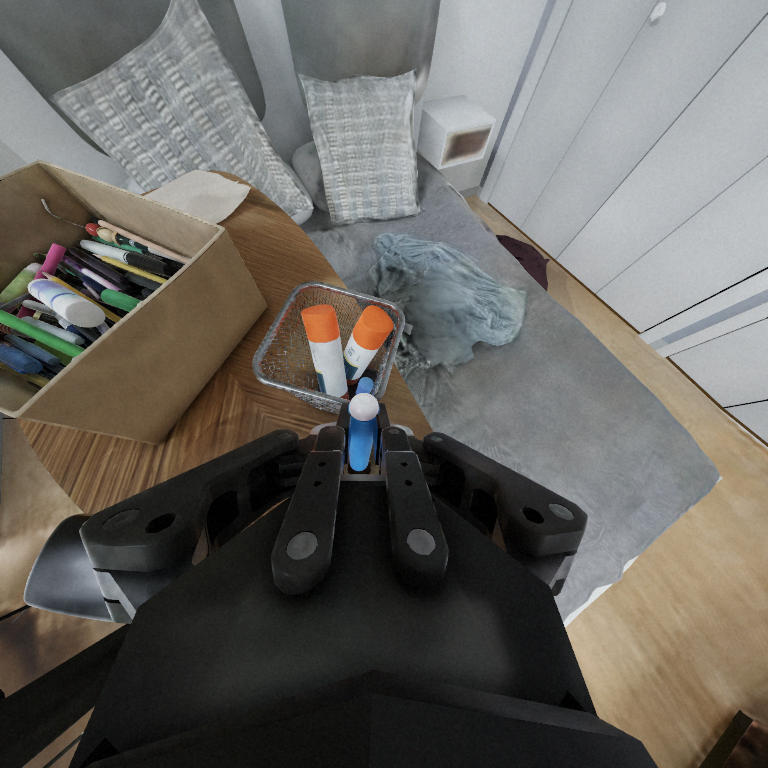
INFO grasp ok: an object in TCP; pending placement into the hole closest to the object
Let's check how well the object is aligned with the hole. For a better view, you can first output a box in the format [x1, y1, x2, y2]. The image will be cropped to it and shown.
[320, 410, 420, 510]
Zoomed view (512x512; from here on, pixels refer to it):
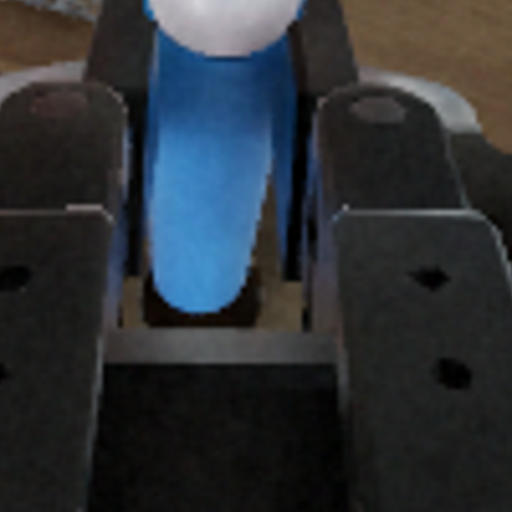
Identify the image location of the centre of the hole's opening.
[199, 292]
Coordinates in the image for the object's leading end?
[200, 264]
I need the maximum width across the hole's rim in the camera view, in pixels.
135 px
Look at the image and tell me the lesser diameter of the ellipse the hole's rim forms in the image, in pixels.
125 px
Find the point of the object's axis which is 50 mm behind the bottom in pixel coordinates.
[210, 155]
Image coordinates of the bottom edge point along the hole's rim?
[196, 361]
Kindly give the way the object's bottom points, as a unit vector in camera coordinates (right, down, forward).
[-0.12, 0.60, 0.79]
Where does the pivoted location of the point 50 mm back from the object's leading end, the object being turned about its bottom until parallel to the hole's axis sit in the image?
[193, 238]
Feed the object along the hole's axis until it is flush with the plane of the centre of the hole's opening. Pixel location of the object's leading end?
[200, 265]
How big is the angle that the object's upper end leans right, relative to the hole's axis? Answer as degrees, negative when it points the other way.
2
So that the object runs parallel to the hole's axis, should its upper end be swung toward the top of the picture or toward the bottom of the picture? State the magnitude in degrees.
down, 14 degrees
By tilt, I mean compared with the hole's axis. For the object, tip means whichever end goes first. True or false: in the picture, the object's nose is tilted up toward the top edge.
False
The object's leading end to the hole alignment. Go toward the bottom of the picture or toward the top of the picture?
down
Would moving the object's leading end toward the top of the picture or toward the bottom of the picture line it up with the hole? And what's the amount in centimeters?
down, 0.47 cm
